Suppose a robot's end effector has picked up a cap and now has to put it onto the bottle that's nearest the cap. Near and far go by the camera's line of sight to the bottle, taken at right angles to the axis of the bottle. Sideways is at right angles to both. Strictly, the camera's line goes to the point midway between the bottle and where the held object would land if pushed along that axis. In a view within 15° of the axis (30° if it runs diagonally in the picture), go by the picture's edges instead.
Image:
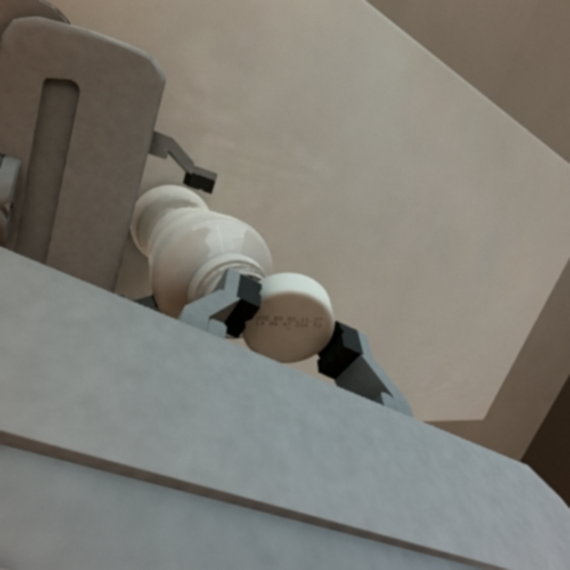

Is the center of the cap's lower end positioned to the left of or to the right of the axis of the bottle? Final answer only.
Right
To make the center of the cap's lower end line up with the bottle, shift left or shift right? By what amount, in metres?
Left, 0.0132 m
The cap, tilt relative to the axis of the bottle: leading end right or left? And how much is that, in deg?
Right, 23°
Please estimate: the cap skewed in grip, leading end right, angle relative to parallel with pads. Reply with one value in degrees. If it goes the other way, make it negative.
0
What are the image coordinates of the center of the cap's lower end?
(286, 311)
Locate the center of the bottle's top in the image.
(240, 307)
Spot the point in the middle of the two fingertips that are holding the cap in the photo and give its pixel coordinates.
(290, 310)
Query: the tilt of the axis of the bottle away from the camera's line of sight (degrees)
32°
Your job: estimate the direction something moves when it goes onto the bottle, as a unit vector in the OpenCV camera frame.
[-0.44, -0.35, 0.83]
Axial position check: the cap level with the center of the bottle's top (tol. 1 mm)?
No
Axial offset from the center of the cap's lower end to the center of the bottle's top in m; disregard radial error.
0.0161 m
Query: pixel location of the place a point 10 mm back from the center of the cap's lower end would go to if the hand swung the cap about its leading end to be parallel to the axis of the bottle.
(296, 321)
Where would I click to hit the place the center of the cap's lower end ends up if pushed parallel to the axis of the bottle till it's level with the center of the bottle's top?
(271, 297)
